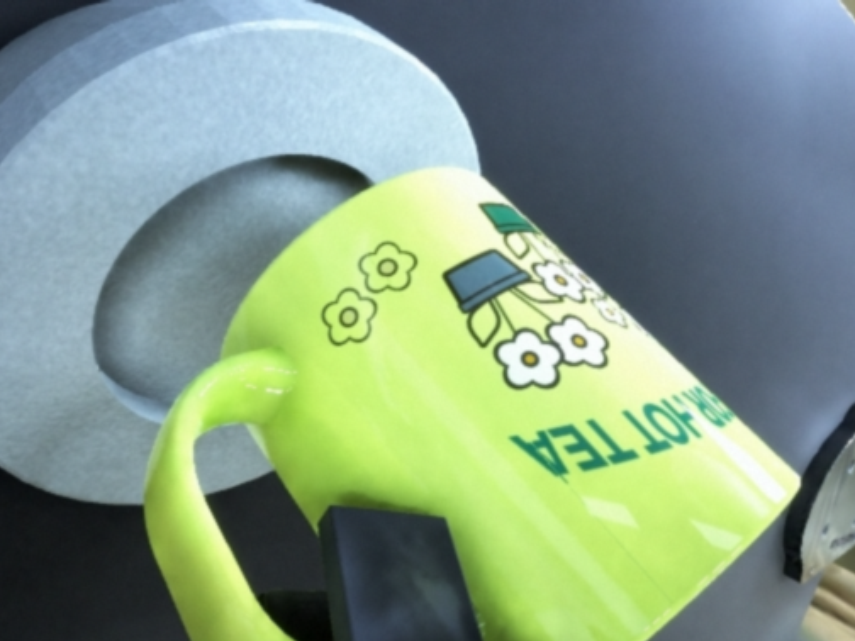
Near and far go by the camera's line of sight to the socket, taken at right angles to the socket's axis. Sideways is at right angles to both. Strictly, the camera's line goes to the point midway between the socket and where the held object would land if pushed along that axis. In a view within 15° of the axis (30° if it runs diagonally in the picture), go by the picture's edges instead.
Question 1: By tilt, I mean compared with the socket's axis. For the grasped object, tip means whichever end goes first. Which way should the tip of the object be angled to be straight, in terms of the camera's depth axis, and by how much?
Away from the camera, 12°
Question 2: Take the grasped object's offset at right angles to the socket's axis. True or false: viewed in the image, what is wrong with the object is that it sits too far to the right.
True
